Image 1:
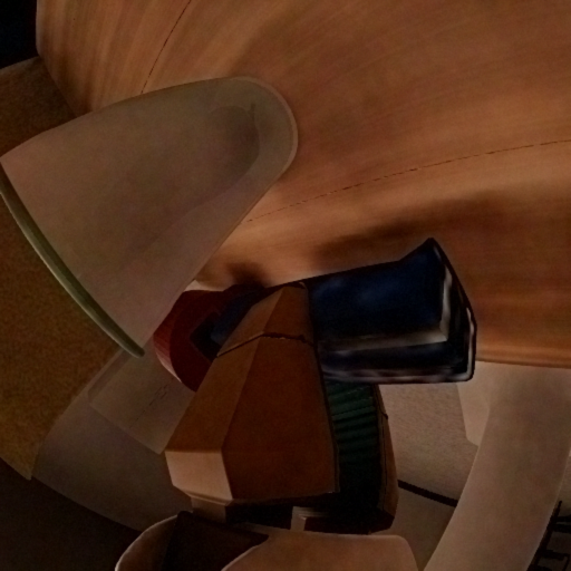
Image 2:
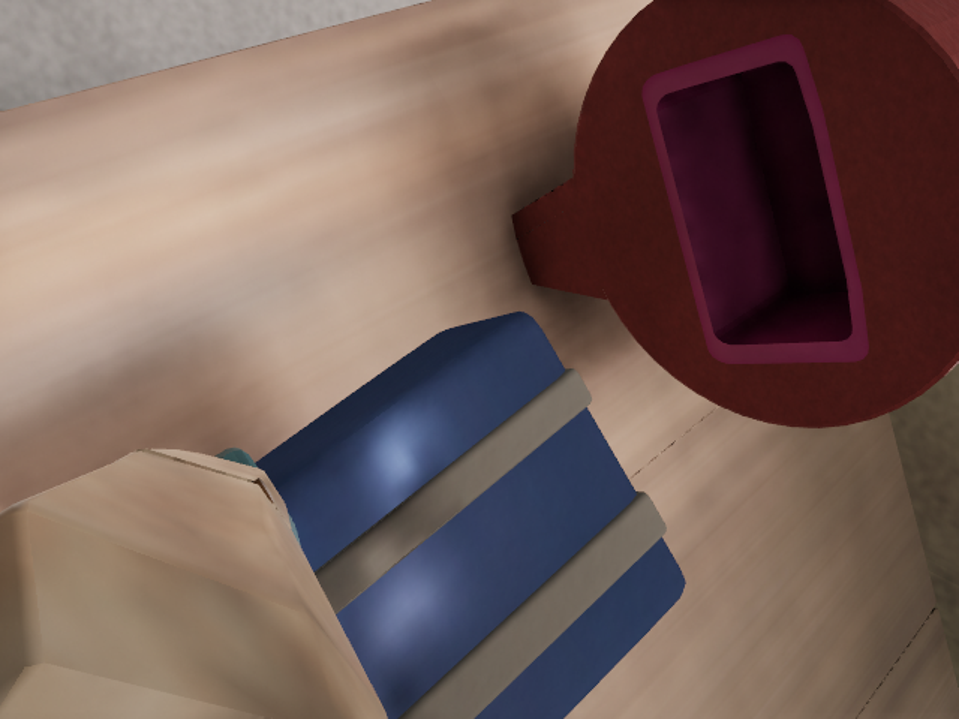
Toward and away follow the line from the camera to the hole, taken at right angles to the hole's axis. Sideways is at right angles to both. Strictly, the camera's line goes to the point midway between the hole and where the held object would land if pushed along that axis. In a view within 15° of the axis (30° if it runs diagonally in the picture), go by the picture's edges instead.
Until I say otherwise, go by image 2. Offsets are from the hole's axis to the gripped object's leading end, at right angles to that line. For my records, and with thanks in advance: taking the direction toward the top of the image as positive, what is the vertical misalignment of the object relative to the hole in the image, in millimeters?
-20 mm

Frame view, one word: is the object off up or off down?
down

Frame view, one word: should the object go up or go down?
up

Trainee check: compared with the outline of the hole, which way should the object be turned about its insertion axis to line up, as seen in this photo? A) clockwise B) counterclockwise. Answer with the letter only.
A

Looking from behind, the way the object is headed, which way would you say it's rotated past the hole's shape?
Counterclockwise.

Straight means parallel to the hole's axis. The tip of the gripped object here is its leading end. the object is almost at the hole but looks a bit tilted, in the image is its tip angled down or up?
its tip is angled up.

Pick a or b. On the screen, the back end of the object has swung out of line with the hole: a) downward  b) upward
a

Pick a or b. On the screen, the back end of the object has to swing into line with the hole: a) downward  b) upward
b

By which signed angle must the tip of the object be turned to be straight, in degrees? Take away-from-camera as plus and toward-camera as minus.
+11°

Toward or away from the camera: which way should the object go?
Toward the camera

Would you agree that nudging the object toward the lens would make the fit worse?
No
